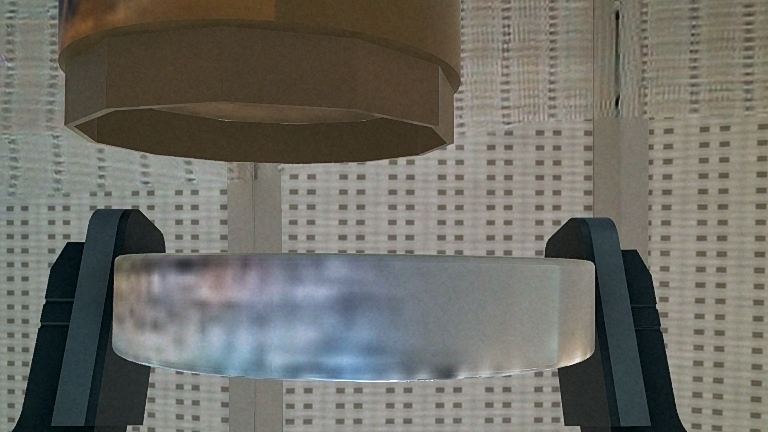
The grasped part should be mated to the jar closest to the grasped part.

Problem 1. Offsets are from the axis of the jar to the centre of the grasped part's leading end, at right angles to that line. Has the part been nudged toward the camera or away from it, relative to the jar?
Toward it
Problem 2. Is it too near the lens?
Yes
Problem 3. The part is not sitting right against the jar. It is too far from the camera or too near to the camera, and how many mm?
Too near to the camera, by 14.4 mm.
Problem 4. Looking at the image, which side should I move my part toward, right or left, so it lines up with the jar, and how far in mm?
Left, 17.4 mm
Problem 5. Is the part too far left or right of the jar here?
right
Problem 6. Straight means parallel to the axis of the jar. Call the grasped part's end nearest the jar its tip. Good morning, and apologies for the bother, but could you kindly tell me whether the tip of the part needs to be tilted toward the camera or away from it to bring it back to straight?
Toward
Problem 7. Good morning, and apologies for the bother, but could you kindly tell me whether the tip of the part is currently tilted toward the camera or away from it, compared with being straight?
Away
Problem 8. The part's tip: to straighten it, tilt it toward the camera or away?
Toward, by 4°.
